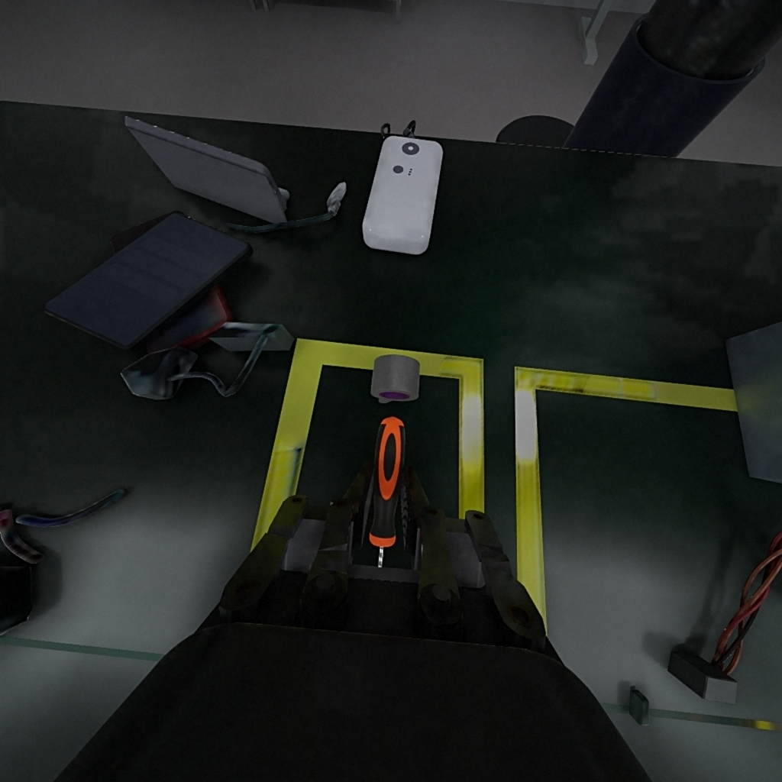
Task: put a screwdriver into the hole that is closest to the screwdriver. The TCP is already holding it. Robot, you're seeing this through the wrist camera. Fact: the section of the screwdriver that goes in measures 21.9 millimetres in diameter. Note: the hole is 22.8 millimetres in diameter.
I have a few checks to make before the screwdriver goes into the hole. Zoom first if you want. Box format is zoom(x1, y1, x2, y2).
zoom(340, 350, 500, 510)
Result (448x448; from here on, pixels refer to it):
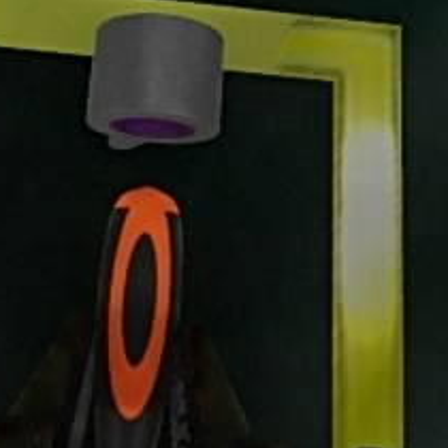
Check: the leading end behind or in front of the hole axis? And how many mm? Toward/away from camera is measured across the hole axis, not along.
Hard to tell from this view: probably between 10.0 mm in front and 2.0 mm behind. A closer look or another angle would help.
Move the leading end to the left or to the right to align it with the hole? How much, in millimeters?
0.4 mm left
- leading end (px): (148, 187)
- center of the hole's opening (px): (152, 128)
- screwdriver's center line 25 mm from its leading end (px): (140, 277)
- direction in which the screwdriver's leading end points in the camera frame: [0.09, -0.96, 0.25]
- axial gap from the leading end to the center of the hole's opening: 17.5 mm
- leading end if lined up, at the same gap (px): (147, 187)
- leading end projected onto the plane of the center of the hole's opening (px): (153, 127)
